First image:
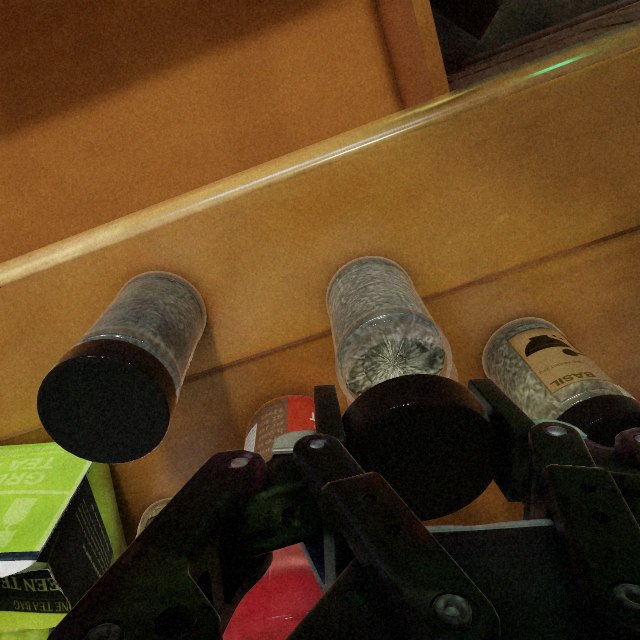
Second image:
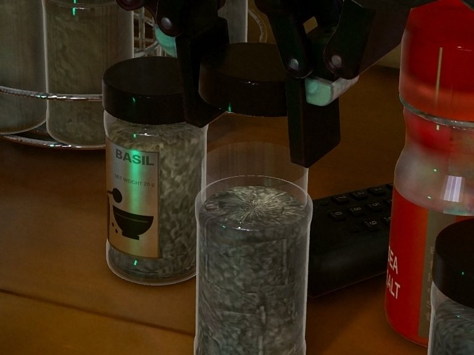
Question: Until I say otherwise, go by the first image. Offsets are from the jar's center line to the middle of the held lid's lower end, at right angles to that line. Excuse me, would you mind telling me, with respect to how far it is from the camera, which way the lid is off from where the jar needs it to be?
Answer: Too near the camera

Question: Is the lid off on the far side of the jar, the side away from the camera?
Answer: No

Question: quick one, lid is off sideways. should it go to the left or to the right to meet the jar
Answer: to the right

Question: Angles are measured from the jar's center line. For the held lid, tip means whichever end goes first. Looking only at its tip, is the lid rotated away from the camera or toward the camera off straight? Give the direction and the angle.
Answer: Toward the camera, 4°
